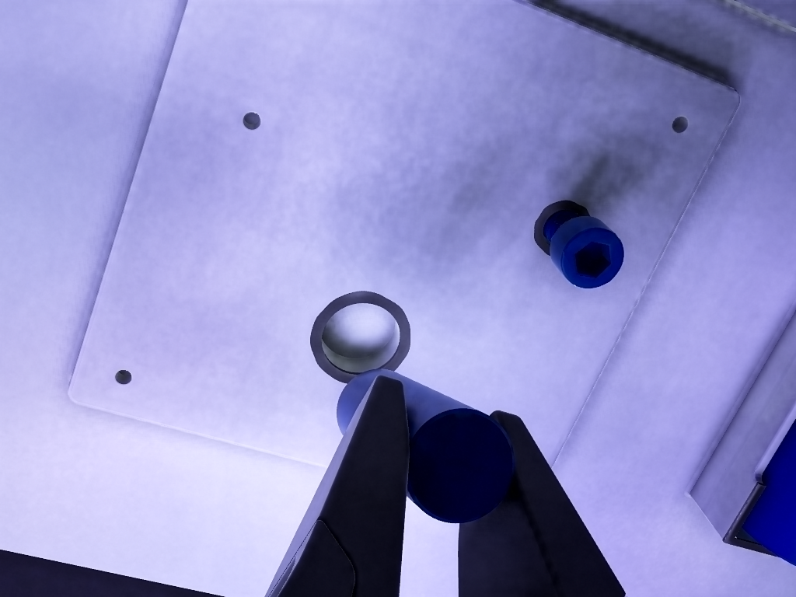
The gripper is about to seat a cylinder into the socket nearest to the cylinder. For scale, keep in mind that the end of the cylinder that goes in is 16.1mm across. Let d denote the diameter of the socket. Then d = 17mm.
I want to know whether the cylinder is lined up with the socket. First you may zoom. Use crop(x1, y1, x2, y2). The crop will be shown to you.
crop(180, 117, 660, 597)
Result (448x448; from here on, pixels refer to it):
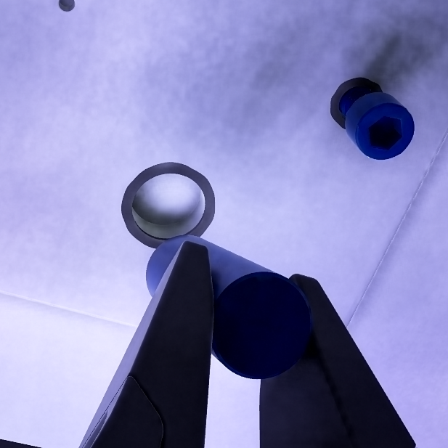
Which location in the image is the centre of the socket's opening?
(169, 207)
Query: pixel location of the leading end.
(184, 274)
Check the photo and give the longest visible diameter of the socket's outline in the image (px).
74 px
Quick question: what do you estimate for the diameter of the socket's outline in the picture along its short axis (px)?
65 px
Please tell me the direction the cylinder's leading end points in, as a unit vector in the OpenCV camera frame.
[-0.25, -0.04, 0.97]
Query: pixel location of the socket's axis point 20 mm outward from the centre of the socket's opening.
(179, 248)
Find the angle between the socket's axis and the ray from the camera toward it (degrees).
27°
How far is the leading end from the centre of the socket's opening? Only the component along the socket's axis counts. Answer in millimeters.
29.8 mm
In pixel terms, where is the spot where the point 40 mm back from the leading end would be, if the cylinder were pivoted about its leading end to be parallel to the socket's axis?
(215, 399)
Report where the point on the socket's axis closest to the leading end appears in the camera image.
(185, 272)
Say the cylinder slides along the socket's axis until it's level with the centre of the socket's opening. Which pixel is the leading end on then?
(168, 209)
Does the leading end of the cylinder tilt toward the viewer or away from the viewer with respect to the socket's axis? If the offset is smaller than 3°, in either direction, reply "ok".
away
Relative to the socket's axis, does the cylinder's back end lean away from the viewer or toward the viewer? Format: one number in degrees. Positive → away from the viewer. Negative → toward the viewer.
-19
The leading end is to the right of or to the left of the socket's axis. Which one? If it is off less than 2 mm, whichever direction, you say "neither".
neither
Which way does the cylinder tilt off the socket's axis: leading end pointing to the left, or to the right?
left
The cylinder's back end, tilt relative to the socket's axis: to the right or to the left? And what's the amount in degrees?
right, 11°
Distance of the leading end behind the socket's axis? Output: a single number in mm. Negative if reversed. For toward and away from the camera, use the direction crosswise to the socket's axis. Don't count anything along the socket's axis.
0.5
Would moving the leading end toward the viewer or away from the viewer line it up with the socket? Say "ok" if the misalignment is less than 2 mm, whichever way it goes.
ok
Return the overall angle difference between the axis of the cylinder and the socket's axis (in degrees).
22°
